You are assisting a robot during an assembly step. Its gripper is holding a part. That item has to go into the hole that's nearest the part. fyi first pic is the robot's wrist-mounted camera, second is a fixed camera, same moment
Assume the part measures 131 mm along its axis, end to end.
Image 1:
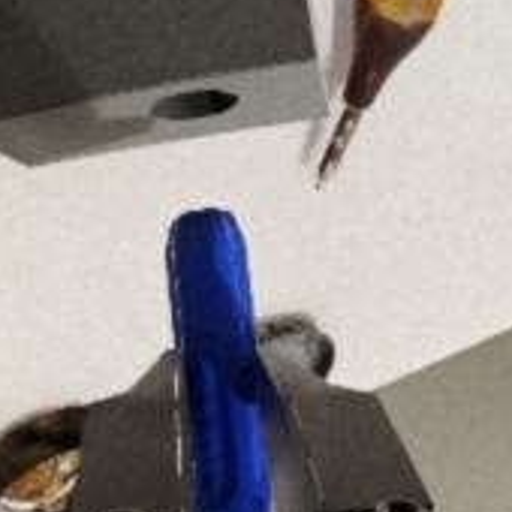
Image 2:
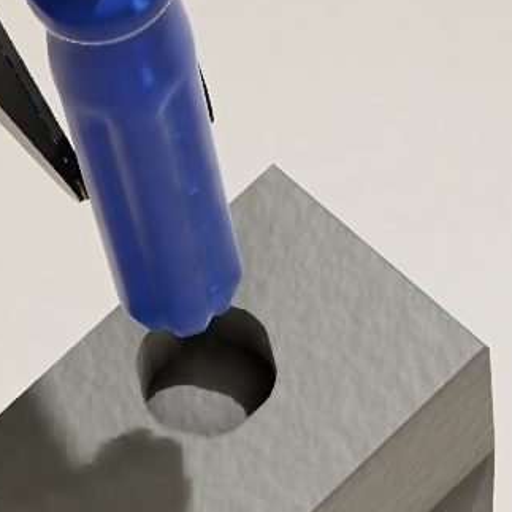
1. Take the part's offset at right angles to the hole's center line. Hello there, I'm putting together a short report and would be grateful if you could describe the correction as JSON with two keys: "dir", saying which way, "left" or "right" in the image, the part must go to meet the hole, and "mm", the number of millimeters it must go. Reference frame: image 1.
{"dir": "right", "mm": 0.8}

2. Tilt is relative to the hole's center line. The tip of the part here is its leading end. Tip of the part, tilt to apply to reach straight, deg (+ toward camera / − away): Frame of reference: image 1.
3°

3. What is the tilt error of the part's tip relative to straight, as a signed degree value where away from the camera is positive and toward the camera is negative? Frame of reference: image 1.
+3°

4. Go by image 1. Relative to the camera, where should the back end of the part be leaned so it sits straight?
Away from the camera
